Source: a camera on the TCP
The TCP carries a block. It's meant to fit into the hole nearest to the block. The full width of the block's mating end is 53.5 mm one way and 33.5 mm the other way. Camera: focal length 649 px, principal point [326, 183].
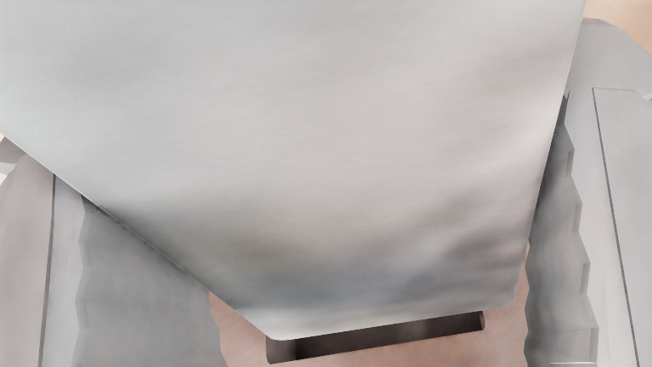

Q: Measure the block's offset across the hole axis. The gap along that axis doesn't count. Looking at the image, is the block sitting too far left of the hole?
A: No

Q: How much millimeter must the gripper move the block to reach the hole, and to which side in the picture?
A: 6.1 mm to the left

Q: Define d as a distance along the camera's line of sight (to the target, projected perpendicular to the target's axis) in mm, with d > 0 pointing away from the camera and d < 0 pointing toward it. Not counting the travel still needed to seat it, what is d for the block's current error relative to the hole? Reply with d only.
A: -3.2

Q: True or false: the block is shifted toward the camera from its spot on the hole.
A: True

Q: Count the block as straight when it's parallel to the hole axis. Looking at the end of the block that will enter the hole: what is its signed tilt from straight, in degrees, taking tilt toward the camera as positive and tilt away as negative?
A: -7°

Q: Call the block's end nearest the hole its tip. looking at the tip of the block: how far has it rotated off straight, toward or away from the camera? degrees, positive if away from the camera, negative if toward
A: +7°
